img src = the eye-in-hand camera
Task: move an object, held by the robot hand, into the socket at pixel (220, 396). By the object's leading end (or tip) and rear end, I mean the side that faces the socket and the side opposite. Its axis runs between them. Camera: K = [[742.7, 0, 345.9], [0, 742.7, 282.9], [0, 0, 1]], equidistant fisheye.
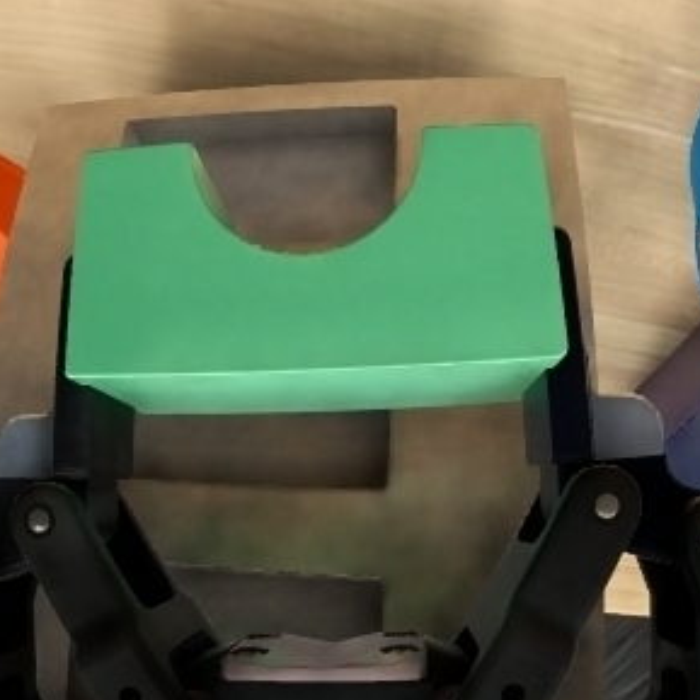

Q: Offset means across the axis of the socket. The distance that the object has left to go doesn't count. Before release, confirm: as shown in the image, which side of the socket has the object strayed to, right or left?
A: Right

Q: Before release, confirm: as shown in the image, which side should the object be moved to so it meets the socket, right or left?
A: Left

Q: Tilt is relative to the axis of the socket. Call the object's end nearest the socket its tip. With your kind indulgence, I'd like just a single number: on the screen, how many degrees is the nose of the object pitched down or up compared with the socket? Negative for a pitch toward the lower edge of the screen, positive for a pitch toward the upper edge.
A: +6°

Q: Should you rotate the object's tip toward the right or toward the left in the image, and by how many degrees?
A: Toward the right, 3°

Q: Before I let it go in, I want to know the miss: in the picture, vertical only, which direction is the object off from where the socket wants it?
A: Up

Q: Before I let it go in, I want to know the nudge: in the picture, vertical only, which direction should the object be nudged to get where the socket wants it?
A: Down

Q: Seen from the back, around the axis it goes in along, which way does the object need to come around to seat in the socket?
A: Clockwise
